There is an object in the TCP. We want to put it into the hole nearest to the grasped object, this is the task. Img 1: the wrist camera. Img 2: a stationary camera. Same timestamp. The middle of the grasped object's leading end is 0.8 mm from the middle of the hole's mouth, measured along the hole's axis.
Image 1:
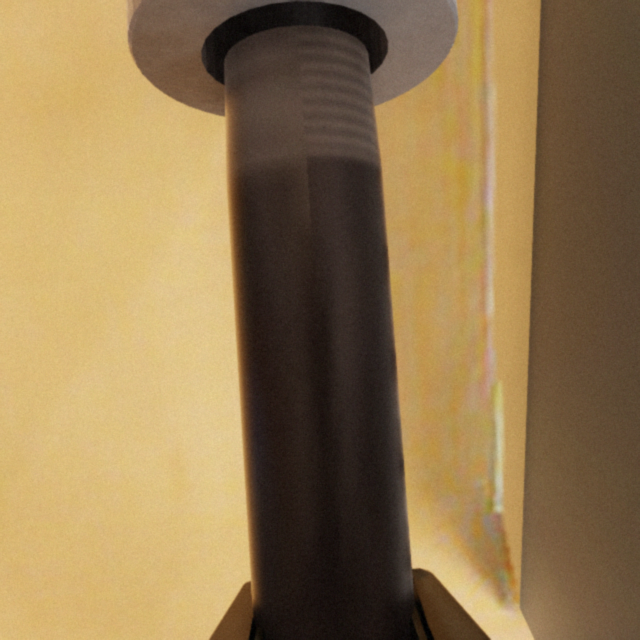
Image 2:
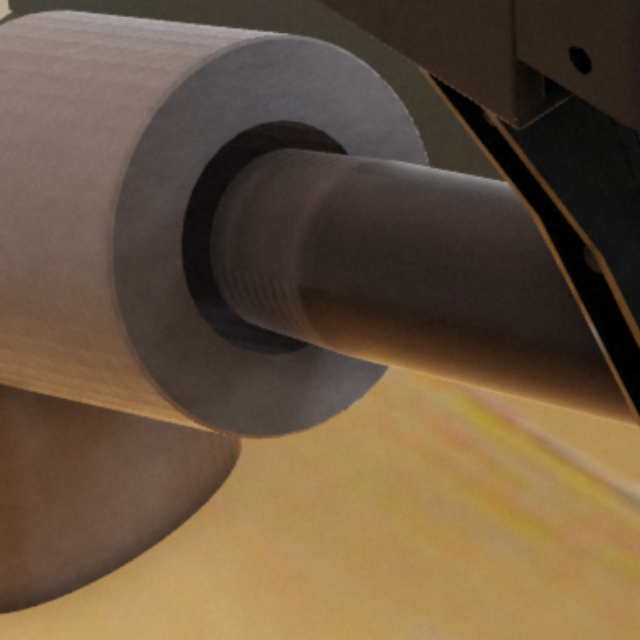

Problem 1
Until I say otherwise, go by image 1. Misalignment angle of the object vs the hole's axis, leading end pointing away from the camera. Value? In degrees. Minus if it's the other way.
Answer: -2
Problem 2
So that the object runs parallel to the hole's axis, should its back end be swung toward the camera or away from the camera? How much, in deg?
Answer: 2 degrees toward
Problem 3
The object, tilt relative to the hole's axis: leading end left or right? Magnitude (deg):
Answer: 0 degrees
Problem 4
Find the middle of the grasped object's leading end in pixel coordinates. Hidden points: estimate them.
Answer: (296, 63)
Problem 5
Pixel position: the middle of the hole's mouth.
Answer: (295, 57)
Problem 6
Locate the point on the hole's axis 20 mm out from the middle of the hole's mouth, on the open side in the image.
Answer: (305, 201)
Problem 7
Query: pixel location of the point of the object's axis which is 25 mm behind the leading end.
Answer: (309, 246)
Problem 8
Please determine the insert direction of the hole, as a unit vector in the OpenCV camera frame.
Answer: [-0.07, -0.99, 0.09]
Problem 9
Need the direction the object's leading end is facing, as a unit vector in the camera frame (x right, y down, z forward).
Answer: [-0.07, -1.00, 0.05]
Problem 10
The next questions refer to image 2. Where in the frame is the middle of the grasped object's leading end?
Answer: (283, 238)
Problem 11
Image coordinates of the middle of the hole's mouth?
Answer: (278, 238)
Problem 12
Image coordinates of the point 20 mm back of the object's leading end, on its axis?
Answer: (399, 264)
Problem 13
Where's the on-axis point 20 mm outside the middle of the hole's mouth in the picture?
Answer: (391, 256)
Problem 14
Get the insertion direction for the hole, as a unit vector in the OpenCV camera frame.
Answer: [-0.58, -0.11, 0.80]
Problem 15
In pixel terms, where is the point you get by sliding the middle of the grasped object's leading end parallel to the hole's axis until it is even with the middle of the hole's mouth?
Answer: (279, 238)
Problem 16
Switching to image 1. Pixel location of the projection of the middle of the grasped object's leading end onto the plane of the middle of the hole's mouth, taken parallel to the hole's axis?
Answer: (296, 57)
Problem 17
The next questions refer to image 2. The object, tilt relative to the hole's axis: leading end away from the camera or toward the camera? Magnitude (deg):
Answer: 1 degree toward
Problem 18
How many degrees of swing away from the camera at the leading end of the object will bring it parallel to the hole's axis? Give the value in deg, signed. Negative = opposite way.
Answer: 1
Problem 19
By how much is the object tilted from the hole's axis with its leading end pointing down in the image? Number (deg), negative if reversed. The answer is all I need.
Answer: -2
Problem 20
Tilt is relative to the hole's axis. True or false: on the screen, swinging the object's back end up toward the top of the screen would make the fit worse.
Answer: False
